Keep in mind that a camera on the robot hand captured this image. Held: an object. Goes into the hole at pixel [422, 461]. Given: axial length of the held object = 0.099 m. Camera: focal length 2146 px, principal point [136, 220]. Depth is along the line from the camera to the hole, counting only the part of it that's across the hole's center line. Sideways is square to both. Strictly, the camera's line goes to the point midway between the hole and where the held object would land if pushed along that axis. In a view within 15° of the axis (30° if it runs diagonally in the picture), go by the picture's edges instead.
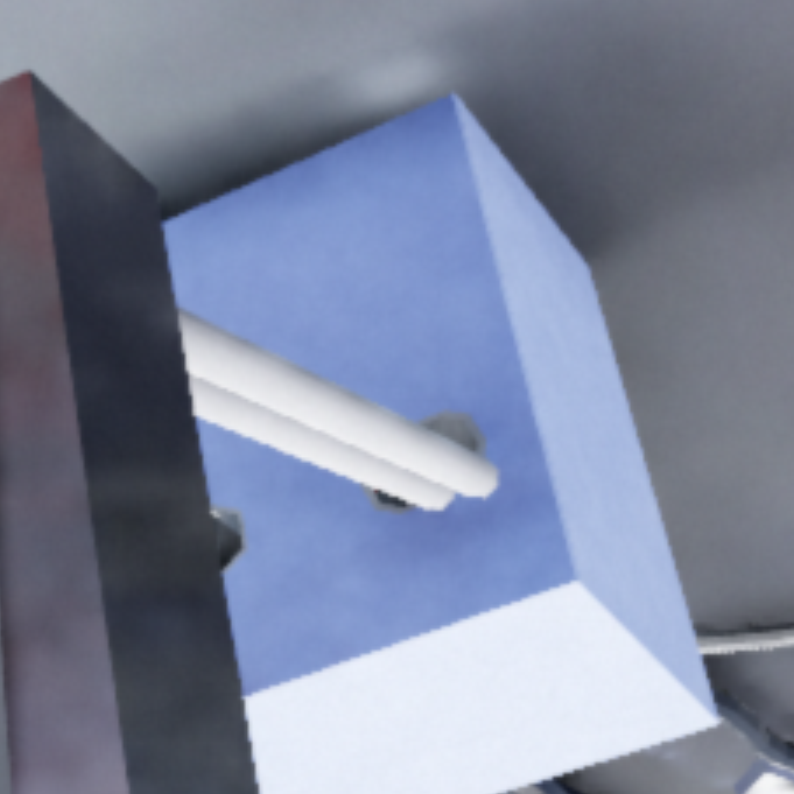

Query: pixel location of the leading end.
[459, 484]
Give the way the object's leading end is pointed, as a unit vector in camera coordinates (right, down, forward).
[0.47, 0.26, 0.84]
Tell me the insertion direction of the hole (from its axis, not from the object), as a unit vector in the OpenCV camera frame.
[0.51, 0.48, 0.71]
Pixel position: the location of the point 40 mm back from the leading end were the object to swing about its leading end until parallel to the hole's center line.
[202, 232]
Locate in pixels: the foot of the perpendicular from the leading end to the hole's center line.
[384, 425]
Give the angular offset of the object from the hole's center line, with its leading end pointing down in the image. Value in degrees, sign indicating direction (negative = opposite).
-8
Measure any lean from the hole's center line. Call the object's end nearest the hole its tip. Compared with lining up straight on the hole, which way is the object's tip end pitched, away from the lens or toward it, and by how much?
Away from the lens, 13°
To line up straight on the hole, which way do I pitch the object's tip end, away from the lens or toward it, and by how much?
Toward the lens, 13°
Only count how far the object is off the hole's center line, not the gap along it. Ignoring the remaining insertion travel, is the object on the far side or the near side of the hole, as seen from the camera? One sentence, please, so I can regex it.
It is on the near side.
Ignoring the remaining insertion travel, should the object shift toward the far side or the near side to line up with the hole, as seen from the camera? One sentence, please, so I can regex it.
It should shift toward the far side.
